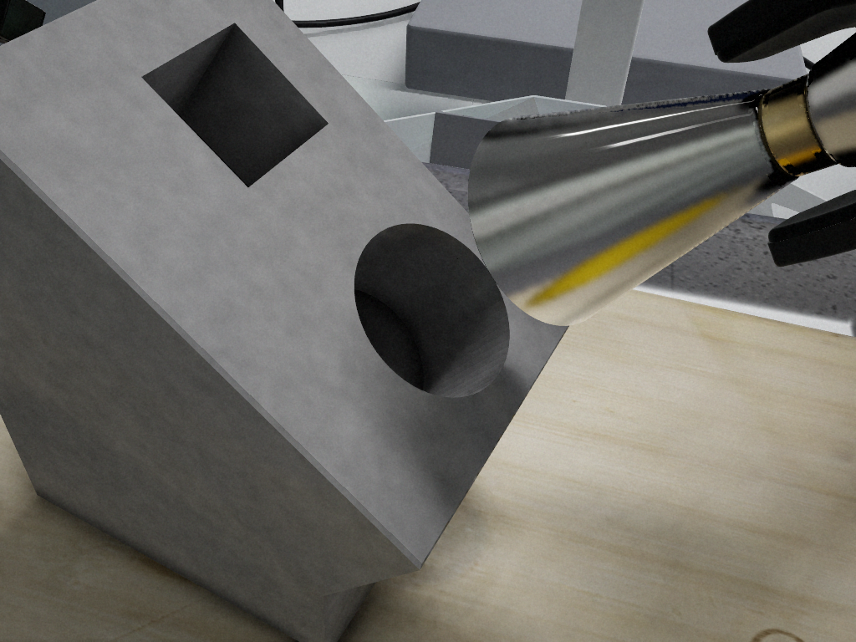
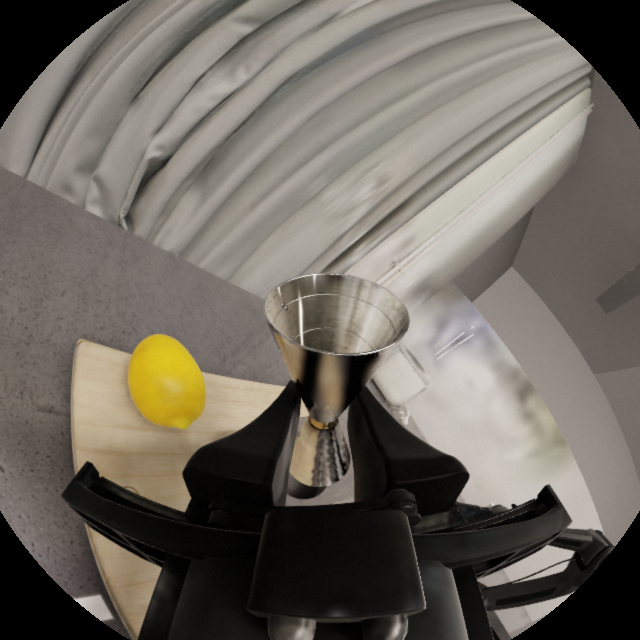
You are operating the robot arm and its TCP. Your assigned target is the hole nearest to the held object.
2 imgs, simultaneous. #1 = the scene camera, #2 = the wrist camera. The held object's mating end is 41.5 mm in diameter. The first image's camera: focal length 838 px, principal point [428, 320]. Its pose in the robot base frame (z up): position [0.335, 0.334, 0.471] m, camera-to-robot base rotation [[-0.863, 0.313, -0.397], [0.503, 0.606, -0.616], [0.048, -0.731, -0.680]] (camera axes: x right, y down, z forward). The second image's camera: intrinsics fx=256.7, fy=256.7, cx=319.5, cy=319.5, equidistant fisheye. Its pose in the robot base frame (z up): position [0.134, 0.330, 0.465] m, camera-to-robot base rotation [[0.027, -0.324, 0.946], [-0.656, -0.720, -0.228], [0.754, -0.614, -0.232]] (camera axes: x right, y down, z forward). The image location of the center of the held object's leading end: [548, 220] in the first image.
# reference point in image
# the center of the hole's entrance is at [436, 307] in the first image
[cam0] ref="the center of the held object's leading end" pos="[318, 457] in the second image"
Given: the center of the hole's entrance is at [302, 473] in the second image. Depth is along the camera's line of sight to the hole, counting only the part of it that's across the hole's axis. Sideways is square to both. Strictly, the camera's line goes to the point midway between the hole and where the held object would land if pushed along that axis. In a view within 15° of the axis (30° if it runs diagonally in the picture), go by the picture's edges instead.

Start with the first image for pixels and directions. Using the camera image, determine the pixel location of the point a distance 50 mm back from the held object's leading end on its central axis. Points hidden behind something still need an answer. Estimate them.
[795, 129]

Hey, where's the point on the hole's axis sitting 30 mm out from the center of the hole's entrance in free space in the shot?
[520, 250]

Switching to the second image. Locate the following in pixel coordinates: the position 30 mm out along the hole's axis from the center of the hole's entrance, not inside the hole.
[311, 460]

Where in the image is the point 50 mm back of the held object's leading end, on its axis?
[323, 416]

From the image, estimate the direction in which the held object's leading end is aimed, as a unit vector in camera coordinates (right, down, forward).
[-0.06, 0.81, 0.58]

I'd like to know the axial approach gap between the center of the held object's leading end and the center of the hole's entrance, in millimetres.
39.1 mm

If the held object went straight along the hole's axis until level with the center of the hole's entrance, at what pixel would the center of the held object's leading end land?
[304, 474]

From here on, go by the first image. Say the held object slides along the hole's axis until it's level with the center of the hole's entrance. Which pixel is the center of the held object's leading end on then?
[434, 298]

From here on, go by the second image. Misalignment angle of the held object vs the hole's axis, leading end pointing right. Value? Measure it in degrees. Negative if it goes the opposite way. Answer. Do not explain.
11.0

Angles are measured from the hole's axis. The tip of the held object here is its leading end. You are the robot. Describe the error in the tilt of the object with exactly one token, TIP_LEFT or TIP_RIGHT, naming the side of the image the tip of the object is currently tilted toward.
TIP_RIGHT

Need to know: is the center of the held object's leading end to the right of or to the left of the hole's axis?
right

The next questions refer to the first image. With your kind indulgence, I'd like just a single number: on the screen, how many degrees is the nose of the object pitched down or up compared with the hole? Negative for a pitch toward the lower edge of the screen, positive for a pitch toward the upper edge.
+11.2°

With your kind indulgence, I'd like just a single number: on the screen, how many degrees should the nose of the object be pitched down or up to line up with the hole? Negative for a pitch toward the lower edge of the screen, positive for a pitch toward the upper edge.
-11.2°
